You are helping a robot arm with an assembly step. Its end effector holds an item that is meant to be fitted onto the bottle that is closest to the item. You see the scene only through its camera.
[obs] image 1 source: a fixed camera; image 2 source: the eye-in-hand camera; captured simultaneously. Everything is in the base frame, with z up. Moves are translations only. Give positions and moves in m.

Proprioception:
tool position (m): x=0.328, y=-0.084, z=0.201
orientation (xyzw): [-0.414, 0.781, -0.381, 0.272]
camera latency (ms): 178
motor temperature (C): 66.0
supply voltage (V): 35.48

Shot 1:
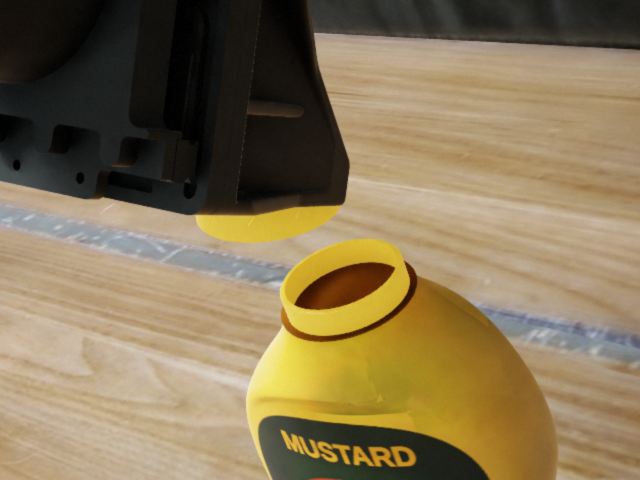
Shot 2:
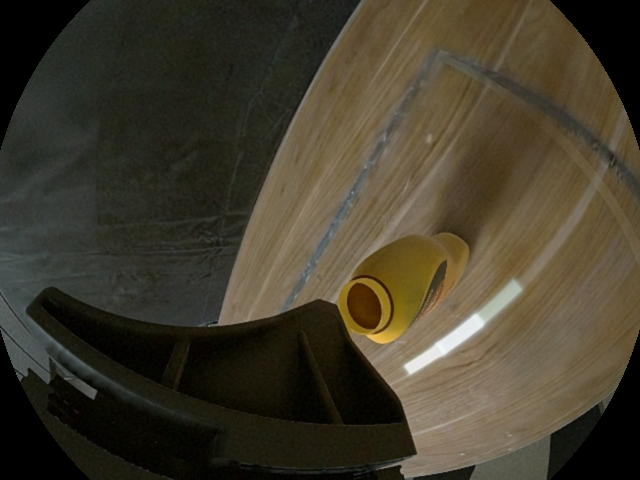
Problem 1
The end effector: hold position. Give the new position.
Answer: x=0.328, y=-0.084, z=0.201

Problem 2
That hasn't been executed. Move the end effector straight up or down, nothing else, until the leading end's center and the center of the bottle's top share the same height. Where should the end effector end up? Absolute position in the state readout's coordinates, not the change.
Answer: x=0.328, y=-0.084, z=0.179
